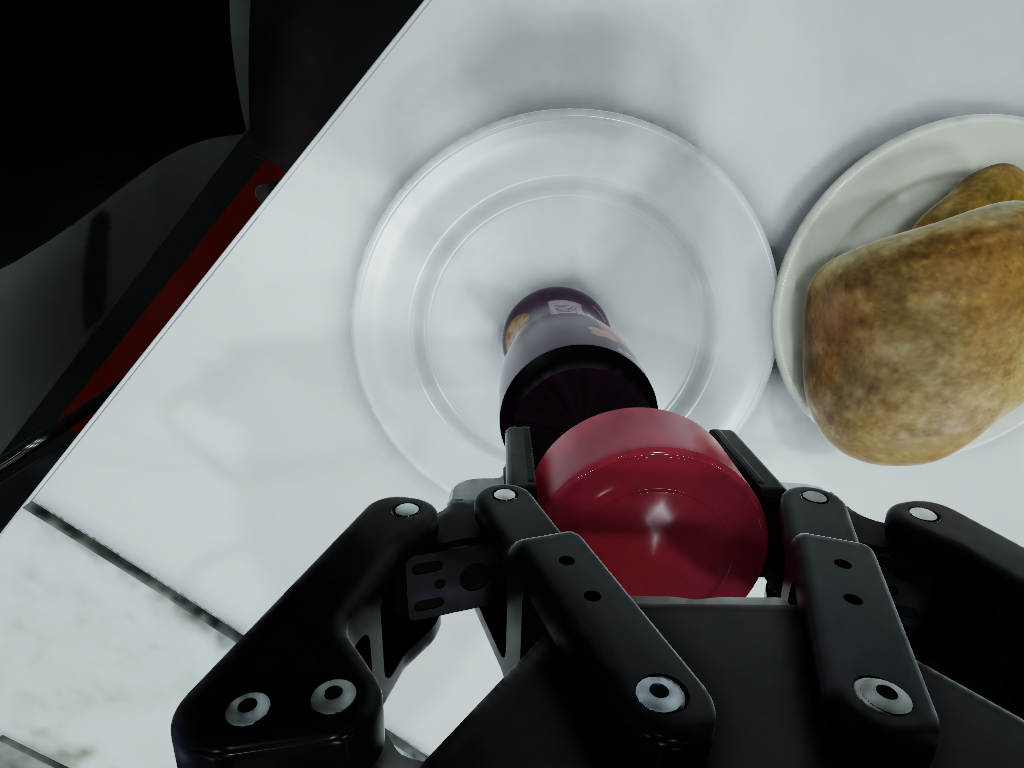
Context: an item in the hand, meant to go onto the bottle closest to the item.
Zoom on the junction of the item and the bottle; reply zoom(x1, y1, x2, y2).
zoom(440, 320, 810, 690)
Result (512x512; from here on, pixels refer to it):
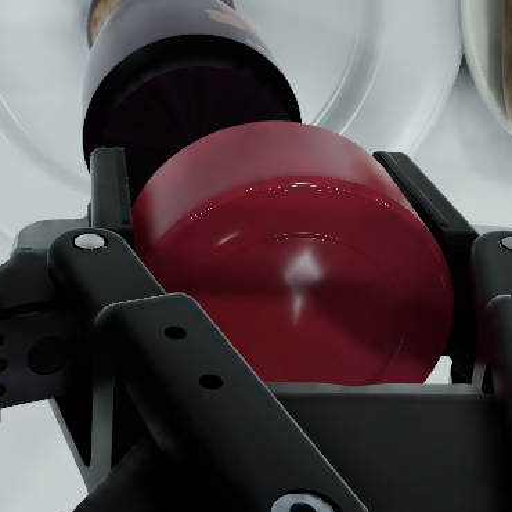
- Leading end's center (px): (264, 250)
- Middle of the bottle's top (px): (198, 160)
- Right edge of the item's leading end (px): (404, 210)
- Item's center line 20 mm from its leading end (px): (288, 320)
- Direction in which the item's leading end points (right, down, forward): [0.00, -0.36, 0.93]
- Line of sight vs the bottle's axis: 25 degrees
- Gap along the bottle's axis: 33.9 mm
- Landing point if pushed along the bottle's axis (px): (234, 168)
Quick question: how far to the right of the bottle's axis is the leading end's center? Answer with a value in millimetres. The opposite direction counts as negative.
6.7
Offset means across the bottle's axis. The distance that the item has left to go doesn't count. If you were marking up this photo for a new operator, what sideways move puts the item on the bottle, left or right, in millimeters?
Left, 6.7 mm
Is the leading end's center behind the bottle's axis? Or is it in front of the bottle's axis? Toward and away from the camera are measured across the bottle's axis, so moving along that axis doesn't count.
Behind
